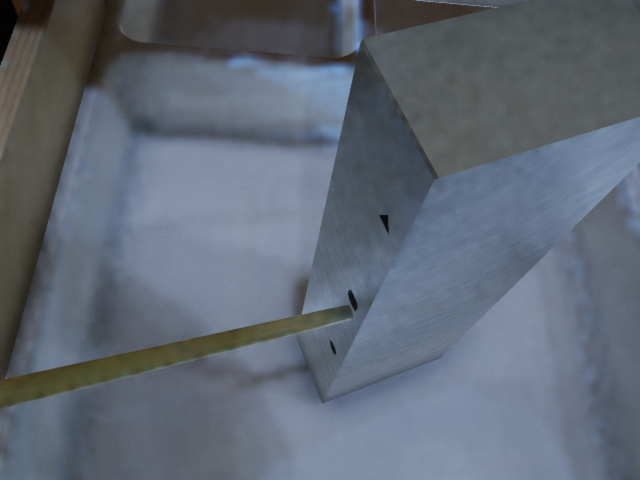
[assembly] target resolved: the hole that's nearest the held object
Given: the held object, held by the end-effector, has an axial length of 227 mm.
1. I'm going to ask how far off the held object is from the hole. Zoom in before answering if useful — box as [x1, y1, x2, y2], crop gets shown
[270, 260, 390, 380]
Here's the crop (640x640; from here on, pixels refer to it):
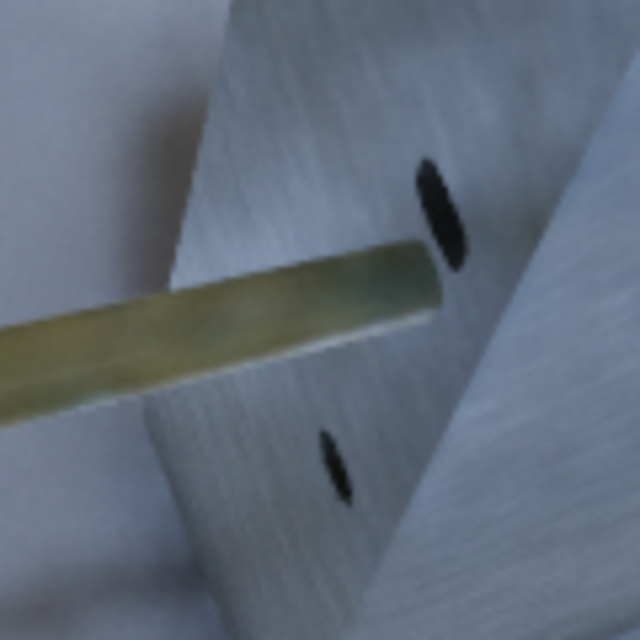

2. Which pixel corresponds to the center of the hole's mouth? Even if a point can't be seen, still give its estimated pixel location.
(441, 214)

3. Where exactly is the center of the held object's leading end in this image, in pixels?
(421, 279)

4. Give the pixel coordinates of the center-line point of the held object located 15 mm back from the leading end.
(150, 343)

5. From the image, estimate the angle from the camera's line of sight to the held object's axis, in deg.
65 deg

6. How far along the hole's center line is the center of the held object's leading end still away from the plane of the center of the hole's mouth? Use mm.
1.8 mm

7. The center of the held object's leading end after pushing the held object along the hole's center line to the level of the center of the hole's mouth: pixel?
(454, 267)

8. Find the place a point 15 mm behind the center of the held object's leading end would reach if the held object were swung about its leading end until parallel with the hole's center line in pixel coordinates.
(144, 377)

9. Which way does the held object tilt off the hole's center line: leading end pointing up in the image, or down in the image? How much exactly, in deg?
down, 6 deg

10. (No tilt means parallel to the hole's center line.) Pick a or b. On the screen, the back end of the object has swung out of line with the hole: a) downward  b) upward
b

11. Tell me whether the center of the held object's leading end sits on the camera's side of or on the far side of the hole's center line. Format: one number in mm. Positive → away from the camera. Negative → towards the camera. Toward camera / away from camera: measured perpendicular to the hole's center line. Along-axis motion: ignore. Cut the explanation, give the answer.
0.9

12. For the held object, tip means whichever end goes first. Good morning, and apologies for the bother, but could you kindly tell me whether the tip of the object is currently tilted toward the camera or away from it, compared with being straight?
Away
